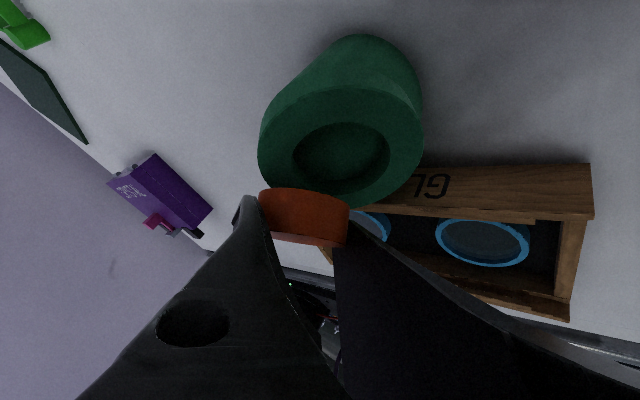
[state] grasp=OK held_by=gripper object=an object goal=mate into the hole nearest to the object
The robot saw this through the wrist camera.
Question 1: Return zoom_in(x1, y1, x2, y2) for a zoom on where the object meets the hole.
zoom_in(170, 50, 440, 320)
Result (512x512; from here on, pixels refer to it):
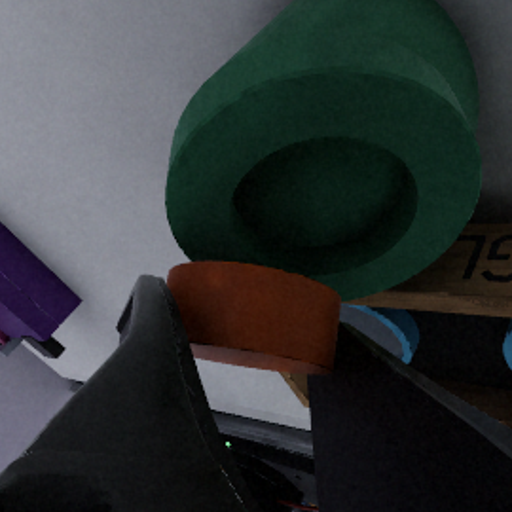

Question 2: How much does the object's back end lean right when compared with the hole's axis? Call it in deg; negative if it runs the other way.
-13

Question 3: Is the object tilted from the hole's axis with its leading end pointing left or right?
Right

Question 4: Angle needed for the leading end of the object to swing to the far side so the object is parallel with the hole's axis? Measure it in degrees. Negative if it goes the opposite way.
23

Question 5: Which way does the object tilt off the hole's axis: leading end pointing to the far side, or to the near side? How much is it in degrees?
Near side, 23 degrees

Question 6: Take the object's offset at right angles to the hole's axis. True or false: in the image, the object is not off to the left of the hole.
False

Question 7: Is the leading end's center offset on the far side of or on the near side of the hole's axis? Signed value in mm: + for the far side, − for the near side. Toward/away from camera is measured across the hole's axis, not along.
10.8

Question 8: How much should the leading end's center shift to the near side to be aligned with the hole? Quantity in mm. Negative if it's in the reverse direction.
10.8
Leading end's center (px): (255, 288)
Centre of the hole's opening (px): (323, 216)
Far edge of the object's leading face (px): (269, 307)
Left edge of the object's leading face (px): (171, 277)
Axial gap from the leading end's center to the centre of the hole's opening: 8.6 mm
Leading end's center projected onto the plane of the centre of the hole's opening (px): (254, 257)
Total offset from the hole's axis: 18.6 mm
